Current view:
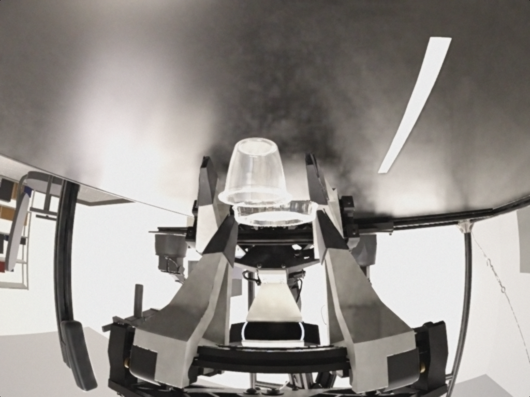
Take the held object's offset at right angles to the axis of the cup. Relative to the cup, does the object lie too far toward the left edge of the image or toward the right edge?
It lies too far toward the right edge.

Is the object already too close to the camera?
Yes

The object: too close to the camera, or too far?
Too close
